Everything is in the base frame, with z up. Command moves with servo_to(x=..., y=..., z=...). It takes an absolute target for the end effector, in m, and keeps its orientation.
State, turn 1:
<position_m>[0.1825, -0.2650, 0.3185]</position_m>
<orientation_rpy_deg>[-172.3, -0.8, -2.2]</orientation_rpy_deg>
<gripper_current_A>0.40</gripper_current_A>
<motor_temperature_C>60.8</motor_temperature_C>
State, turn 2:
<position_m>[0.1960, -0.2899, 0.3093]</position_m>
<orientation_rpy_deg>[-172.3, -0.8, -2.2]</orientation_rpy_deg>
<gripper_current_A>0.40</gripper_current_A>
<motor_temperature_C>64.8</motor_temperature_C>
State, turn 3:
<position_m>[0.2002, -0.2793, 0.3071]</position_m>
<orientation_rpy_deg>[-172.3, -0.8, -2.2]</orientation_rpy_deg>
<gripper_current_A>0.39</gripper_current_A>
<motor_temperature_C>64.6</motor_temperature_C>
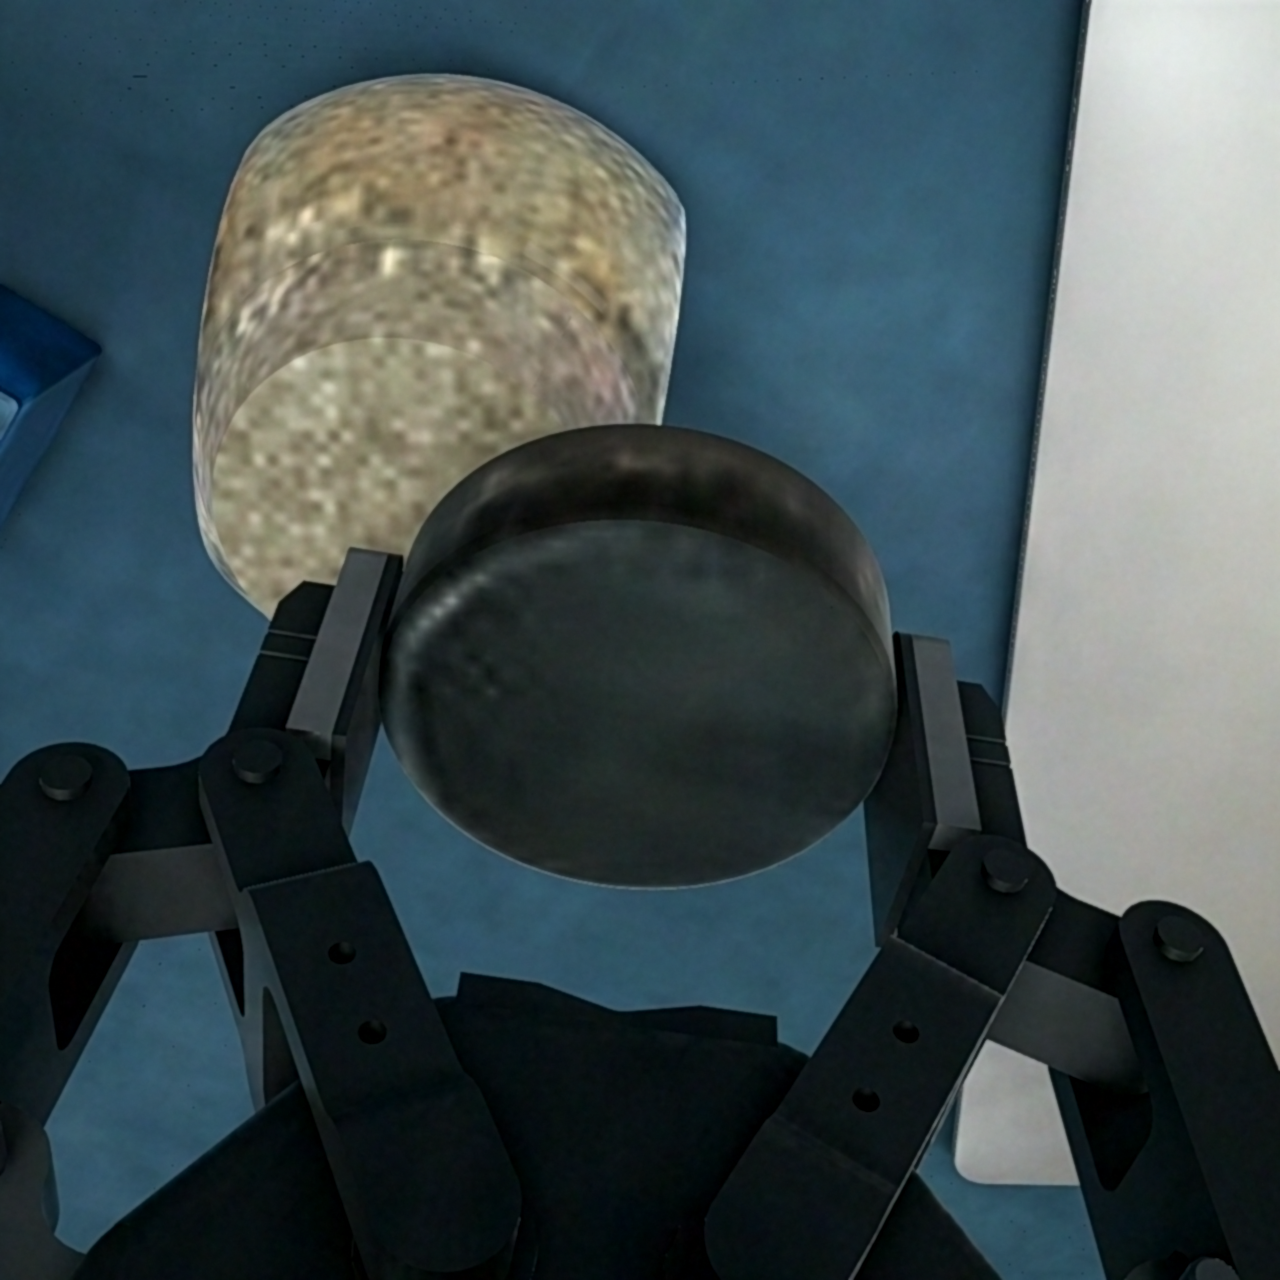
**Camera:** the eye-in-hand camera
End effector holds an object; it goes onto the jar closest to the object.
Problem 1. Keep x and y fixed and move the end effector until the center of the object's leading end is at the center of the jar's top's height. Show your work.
Now at [0.2002, -0.2793, 0.3071]
Move by [0.0000, 0.0000, -0.0165]
x: 0.2002 + 0.0000 = 0.2002
y: -0.2793 + 0.0000 = -0.2793
z: 0.3071 - 0.0165 = 0.2906
Answer: servo_to(x=0.2002, y=-0.2793, z=0.2906)

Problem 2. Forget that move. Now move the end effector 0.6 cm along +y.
servo_to(x=0.2002, y=-0.2733, z=0.3071)
